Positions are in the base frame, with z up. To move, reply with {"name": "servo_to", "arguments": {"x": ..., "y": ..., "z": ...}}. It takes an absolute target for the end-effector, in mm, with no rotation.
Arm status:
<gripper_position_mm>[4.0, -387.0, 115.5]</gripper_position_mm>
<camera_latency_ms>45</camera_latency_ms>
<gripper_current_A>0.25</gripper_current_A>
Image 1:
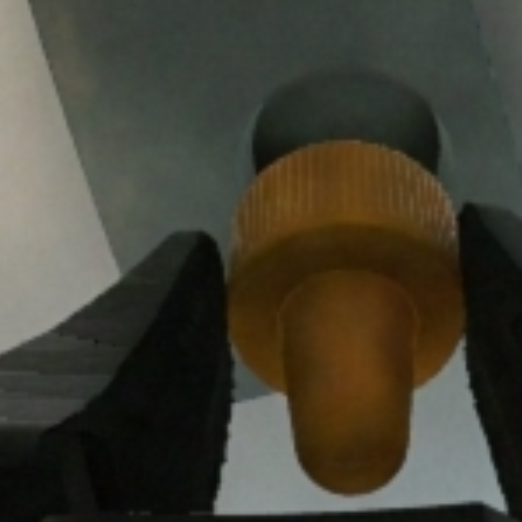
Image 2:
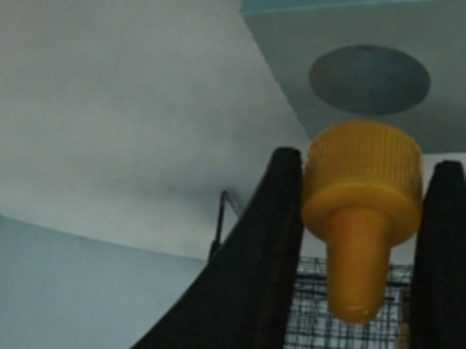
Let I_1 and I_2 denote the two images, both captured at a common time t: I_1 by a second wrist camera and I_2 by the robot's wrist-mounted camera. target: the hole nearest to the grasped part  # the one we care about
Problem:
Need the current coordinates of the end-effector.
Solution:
[4.0, -387.0, 115.5]

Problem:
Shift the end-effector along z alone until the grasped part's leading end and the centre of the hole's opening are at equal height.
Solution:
{"name": "servo_to", "arguments": {"x": 4.0, "y": -387.0, "z": 87.8}}

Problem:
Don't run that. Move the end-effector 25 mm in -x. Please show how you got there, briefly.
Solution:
Now at [4.0, -387.0, 115.5]
Move by [-25.0, 0.0, 0.0]
x: 4.0 - 25.0 = -21.0
y: -387.0 + 0.0 = -387.0
z: 115.5 + 0.0 = 115.5
=> {"name": "servo_to", "arguments": {"x": -21.0, "y": -387.0, "z": 115.5}}
